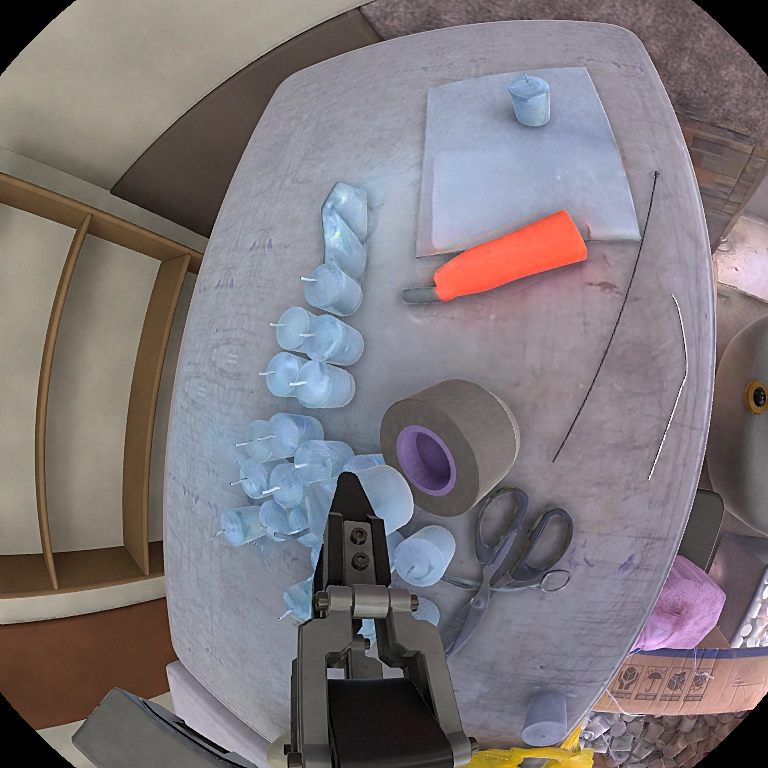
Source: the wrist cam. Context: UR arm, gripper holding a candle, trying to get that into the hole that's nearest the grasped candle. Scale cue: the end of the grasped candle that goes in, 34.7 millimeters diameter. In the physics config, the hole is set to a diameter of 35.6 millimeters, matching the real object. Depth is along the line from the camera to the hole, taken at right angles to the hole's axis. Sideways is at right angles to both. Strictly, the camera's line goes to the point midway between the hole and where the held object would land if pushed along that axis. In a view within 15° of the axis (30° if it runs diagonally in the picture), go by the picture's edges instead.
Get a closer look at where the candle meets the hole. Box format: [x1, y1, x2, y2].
[200, 360, 510, 670]
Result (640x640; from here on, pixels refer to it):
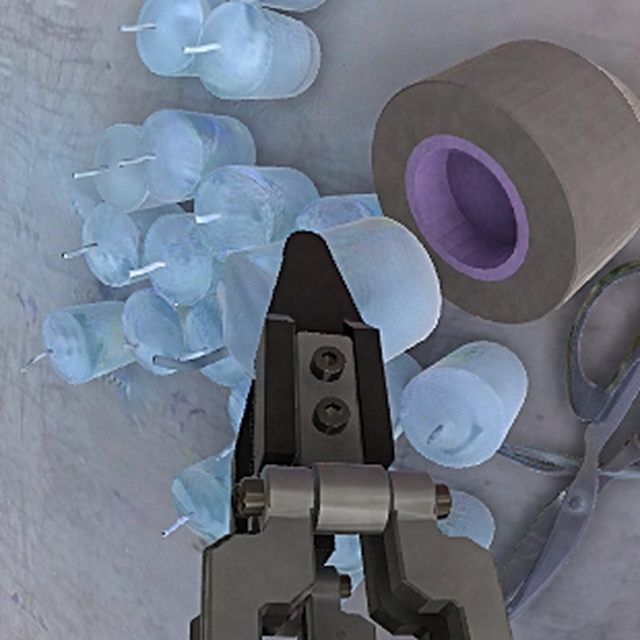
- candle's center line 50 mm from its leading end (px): [220, 349]
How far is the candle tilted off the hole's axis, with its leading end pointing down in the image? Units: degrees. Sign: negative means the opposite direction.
8
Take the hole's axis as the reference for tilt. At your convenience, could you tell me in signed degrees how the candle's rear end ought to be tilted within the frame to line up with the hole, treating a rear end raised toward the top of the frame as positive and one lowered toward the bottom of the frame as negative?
-8°
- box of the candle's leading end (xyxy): [355, 214, 445, 338]
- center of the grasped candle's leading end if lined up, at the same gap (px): [397, 252]
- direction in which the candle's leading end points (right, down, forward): [0.76, -0.13, 0.64]
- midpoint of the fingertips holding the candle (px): [292, 284]
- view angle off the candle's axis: 54 degrees
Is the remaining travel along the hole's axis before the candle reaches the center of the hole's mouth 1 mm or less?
no
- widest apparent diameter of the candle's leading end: 131 px
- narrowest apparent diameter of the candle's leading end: 78 px
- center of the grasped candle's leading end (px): [397, 277]
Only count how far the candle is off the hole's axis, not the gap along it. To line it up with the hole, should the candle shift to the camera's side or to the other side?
the camera's side
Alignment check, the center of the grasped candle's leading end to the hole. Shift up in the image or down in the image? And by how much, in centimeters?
up, 0.5 cm
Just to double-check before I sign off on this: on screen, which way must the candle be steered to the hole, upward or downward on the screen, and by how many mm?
Upward, 5 mm
